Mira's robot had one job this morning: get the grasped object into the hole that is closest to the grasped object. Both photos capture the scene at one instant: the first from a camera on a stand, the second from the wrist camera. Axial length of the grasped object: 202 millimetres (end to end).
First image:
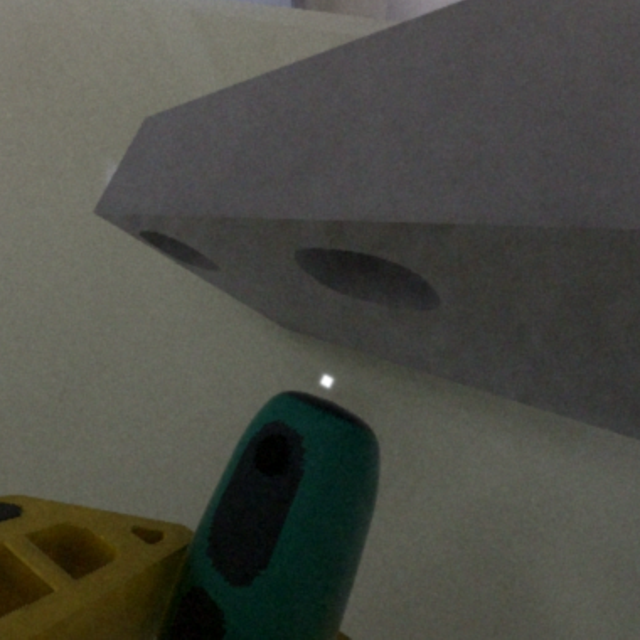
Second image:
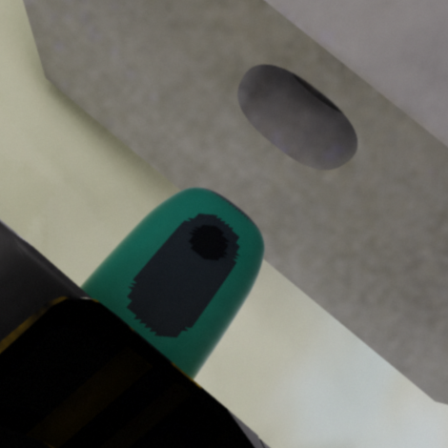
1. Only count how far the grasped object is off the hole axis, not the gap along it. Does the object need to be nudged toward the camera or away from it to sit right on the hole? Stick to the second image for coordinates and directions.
Toward it
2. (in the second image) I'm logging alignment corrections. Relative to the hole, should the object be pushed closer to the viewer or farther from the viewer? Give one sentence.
It should be pushed closer to the viewer.
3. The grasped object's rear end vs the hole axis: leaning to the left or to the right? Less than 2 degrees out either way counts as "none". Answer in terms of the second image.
none
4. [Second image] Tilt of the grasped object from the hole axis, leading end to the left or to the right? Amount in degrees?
Left, 1 degree
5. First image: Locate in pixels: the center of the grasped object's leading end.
(330, 400)
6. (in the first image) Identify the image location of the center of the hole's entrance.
(362, 281)
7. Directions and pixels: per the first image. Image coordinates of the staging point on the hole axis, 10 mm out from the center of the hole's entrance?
(345, 323)
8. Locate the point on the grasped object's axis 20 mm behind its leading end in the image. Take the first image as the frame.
(293, 498)
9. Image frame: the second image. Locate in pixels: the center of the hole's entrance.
(293, 121)
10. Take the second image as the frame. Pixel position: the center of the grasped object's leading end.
(231, 210)
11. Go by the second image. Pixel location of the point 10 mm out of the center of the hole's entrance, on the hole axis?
(268, 150)
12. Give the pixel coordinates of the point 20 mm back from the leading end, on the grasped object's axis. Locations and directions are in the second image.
(177, 278)
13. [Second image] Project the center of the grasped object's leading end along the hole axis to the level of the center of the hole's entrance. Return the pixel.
(296, 130)
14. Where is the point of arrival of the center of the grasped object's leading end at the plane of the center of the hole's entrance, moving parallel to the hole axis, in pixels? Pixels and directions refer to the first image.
(375, 286)
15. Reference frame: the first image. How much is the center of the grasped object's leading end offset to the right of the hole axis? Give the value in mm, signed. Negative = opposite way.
2.9
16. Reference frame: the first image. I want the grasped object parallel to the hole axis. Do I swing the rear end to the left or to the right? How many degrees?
0 degrees
